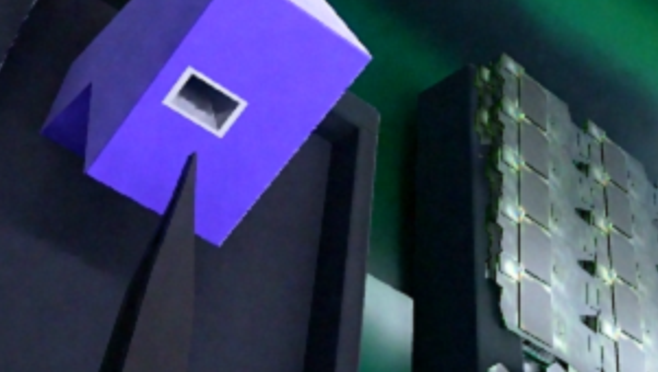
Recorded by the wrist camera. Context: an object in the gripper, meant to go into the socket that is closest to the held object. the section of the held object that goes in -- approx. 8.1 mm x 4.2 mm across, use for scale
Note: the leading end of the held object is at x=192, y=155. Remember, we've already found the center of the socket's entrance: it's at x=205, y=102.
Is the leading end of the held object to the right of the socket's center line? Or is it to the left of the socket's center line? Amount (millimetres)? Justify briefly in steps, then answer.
Leading end at x=192, y=155, socket at x=205, y=102
Gap along the axis ≈ 14.9 mm
Pushed straight in, it lands at x=185, y=115
Its miss has a component of 21.9 px to the left
Scale that way ≈ 5.49 px/mm
Offset = 21.9 / 5.49 = 4.0 mm
Answer: Left, 4.0 mm

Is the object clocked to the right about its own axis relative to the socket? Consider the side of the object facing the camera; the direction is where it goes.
Yes

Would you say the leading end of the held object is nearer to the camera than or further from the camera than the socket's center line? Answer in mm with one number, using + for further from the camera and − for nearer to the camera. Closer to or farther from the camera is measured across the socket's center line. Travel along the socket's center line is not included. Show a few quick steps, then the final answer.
Leading end at x=192, y=155, socket at x=205, y=102
Gap along the axis ≈ 14.9 mm
Pushed straight in, it lands at x=185, y=115
Its miss has a component of 8.7 px further from the camera
Scale that way ≈ 4.96 px/mm
Offset = 8.7 / 4.96 = 1.8 mm
Answer: 1.8

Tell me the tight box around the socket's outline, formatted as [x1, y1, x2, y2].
[170, 73, 240, 131]

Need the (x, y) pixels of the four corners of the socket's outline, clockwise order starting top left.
x=192, y=73, x=240, y=103, x=218, y=131, x=170, y=102

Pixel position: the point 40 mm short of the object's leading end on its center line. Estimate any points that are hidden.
x=149, y=336

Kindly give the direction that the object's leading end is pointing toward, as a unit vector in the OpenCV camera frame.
[0.10, -0.42, 0.90]

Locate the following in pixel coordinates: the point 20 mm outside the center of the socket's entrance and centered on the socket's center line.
x=218, y=155

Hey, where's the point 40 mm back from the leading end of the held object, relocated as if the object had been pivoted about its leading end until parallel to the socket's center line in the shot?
x=222, y=319

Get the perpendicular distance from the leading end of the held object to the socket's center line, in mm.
4.4 mm
